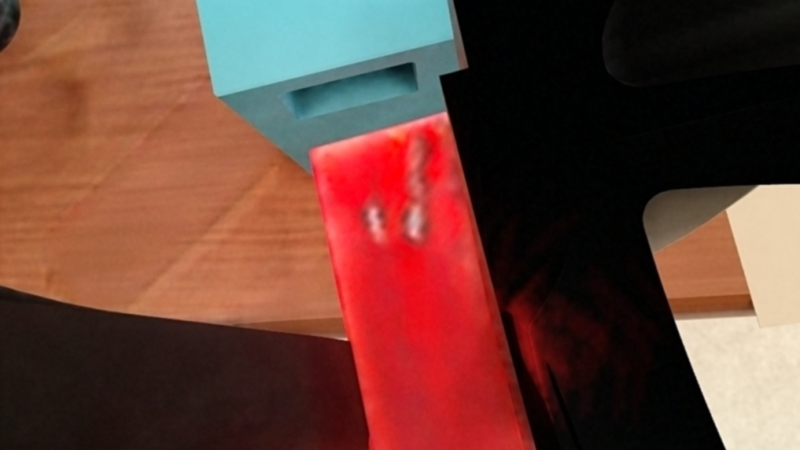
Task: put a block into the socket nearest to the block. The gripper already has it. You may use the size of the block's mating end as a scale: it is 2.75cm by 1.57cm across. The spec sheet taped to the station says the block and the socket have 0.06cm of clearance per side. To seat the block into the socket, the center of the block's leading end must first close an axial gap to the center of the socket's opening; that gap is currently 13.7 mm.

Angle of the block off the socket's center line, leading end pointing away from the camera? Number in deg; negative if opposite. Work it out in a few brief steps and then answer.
Leading end at [386, 136]
50 mm back along its center line: [442, 393]
If it were straight, that would be at [445, 395]
The difference has a component of 2.5 px away from the camera
At about 1.19 px/mm, that's 2.5 / 1.19 = 2.1 mm
Its rear end leans asin(2.1 / 50) = 2° that way, so its leading end points toward the camera
Final answer: -2

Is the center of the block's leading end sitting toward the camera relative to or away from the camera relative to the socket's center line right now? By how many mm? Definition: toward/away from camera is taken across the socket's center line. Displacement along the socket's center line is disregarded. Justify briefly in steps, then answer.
Leading end at [386, 136], socket at [352, 93]
Gap along the axis ≈ 13.7 mm
Pushed straight in, it lands at [371, 70]
Its miss has a component of 18.2 px toward the camera
Scale that way ≈ 1.94 px/mm
Offset = 18.2 / 1.94 = 9.4 mm
Final answer: toward, 9.4 mm

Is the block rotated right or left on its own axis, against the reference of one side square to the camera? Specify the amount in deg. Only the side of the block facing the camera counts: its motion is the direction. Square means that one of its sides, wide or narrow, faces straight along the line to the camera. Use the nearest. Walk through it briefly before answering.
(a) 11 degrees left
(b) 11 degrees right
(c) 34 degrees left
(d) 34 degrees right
Across its leading end, its midline runs from [321, 153] to [455, 117]
Square to the camera, that would run from [317, 151] to [455, 120]
So it's rolled about 11° left
Final answer: a

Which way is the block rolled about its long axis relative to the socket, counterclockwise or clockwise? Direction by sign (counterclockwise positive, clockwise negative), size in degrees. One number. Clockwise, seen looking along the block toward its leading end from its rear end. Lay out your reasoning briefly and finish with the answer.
Across its leading end, its midline runs from [321, 153] to [455, 117]
Matched to the socket, that would run from [317, 151] to [455, 120]
So it's rolled about 9° counterclockwise
Final answer: +9

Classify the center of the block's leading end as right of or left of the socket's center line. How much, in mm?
right, 4.9 mm

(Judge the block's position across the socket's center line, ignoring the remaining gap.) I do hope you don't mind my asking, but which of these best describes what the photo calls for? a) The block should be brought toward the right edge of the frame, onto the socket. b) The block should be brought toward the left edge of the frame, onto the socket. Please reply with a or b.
b

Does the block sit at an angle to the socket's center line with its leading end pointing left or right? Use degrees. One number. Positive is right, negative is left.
0

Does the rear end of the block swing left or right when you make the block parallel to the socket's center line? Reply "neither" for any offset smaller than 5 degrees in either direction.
neither
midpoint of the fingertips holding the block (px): [426, 351]
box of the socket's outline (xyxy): [275, 60, 418, 120]
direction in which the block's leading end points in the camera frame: [-0.21, -0.97, 0.07]
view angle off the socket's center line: 68 degrees
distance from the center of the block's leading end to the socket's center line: 10.6 mm
